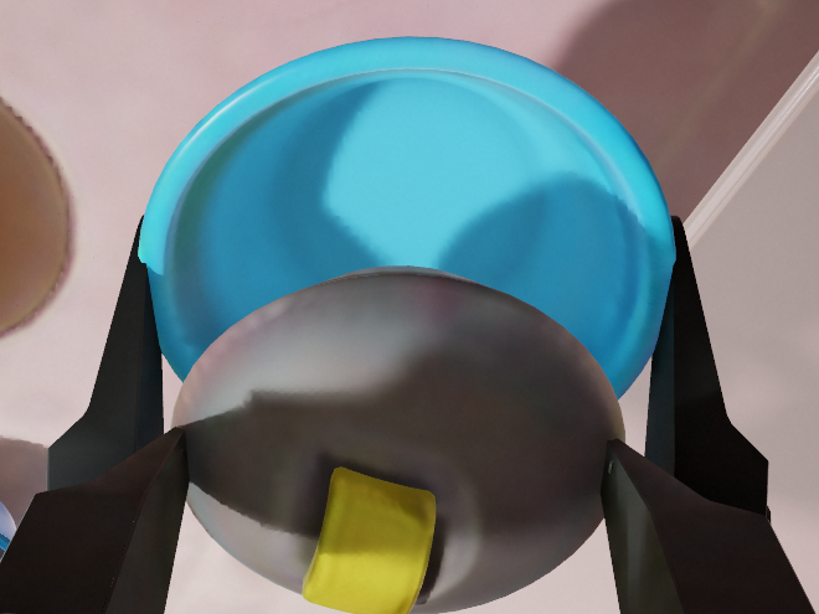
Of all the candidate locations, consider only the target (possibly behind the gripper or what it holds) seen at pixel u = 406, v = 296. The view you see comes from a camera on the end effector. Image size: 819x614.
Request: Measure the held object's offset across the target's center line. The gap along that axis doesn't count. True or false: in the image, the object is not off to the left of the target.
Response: False
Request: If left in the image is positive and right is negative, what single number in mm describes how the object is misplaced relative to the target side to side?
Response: +1 mm
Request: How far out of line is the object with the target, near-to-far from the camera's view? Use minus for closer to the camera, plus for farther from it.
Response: +13 mm
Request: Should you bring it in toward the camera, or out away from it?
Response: In toward the camera
